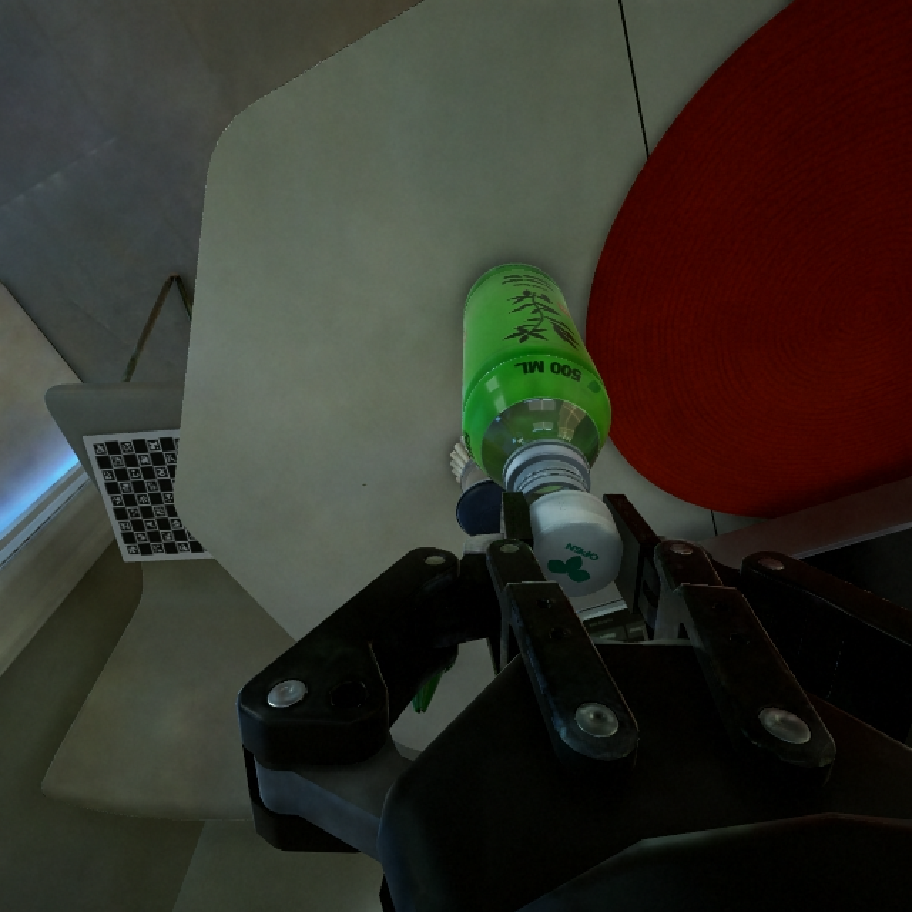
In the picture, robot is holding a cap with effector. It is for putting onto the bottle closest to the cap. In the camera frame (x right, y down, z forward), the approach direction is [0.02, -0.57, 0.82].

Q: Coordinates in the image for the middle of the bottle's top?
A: (553, 510)
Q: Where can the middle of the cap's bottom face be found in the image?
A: (565, 527)
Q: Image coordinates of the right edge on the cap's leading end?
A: (611, 517)
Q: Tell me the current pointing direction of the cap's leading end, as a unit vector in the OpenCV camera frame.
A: [0.03, -0.48, 0.88]
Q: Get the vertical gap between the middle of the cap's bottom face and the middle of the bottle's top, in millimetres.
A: 13
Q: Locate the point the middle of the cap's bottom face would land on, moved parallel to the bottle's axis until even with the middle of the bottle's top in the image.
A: (559, 501)
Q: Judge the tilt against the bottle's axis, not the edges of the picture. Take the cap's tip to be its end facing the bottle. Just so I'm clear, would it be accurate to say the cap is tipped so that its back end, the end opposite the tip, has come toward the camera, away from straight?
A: Yes
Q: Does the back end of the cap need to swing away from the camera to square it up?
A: Yes
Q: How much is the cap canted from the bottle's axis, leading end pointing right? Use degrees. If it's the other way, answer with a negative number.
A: -1
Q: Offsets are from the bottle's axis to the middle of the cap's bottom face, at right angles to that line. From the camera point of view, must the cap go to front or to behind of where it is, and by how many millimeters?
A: To behind, 3 mm
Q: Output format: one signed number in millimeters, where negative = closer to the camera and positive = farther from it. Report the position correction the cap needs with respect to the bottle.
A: 3
